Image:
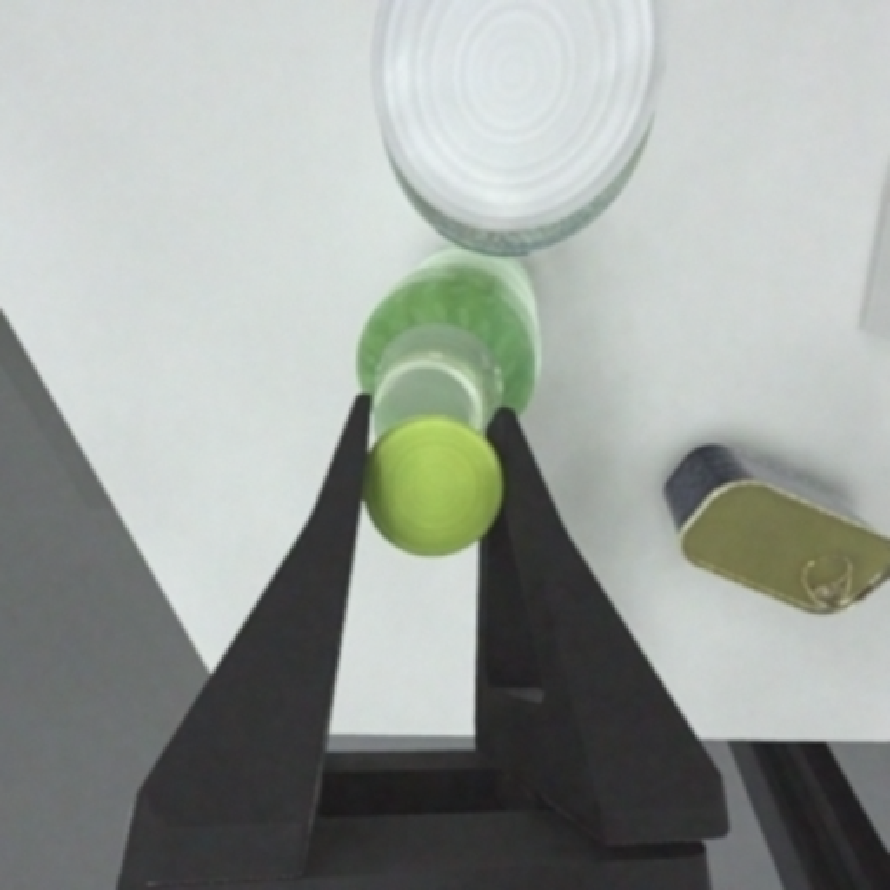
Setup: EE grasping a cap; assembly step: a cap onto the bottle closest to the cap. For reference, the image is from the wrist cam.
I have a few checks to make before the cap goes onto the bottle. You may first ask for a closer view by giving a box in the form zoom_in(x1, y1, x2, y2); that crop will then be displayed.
zoom_in(290, 310, 580, 600)
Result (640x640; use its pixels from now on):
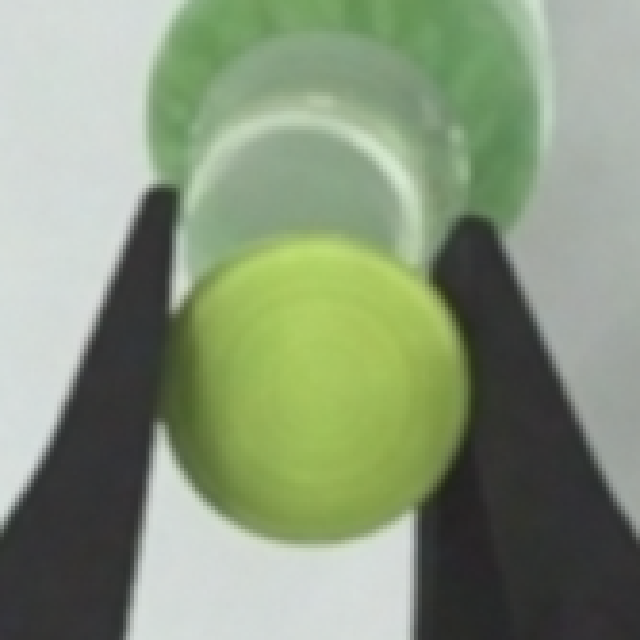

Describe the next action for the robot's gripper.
Tilt the cap's back end 6.2° to the left and 30.5° away from the viewer, pivoting on its leading end. Shift the cap 5.9 mm to the left and 2.5 mm toward the viewer. Then push it straight on.
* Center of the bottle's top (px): (287, 262)
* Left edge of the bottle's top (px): (182, 227)
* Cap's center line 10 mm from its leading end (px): (317, 389)
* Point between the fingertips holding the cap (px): (314, 223)
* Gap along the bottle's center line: 19.1 mm
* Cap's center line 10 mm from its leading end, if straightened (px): (289, 436)
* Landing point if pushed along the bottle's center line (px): (329, 296)
